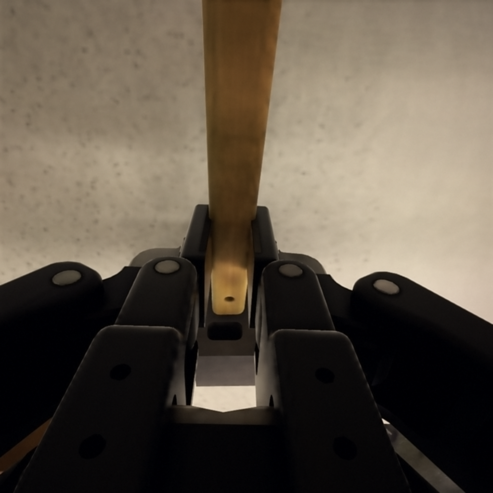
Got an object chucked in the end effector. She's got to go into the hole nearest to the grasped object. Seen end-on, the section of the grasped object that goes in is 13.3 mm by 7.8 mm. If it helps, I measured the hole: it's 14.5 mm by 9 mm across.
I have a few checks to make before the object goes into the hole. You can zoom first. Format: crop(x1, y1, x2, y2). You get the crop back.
crop(140, 210, 320, 390)
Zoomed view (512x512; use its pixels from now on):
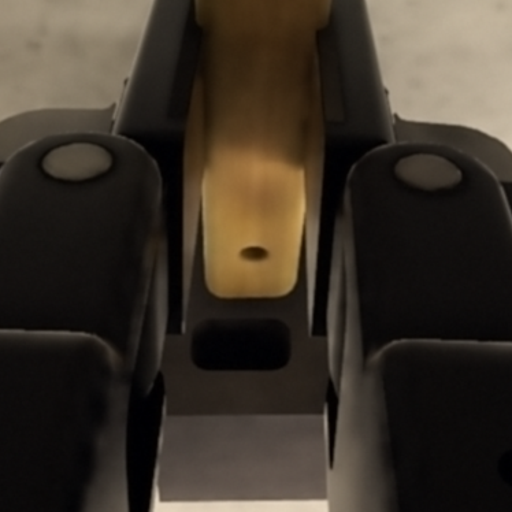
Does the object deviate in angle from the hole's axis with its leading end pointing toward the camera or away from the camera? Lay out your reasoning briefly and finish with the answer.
If it were straight, the object would be seen about 39° from end-on
It's seen about 31° from end-on
Its rear end leans 39 - 31 = 8° toward the camera, so its leading end points away from the camera
Answer: Away
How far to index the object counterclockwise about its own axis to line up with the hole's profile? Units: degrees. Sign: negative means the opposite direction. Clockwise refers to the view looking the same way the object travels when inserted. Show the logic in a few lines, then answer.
Across its leading end, its midline runs from (208,281) to (291,279)
Matched to the hole, that would run from (208,279) to (291,280)
So it's rolled about 2° counterclockwise
Answer: -2
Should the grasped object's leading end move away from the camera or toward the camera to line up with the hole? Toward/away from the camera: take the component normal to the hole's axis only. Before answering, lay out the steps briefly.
Leading end at (250,280), hole at (241,343)
Gap along the axis ≈ 5.9 mm
Pushed straight in, it lands at (250,304)
Its miss has a component of 39.1 px away from the camera
Scale that way ≈ 5.59 px/mm
Offset = 39.1 / 5.59 = 7.0 mm
Answer: Toward
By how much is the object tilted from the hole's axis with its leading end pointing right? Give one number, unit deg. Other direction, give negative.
-1
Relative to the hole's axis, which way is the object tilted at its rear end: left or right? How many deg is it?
Right, 1°
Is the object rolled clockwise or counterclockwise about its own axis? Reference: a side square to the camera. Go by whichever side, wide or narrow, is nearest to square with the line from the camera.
Counterclockwise
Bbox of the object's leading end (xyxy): [208, 258, 293, 303]
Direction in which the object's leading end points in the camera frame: [-0.06, 0.66, 0.75]
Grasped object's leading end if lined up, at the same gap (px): (241,319)
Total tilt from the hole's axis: 7°
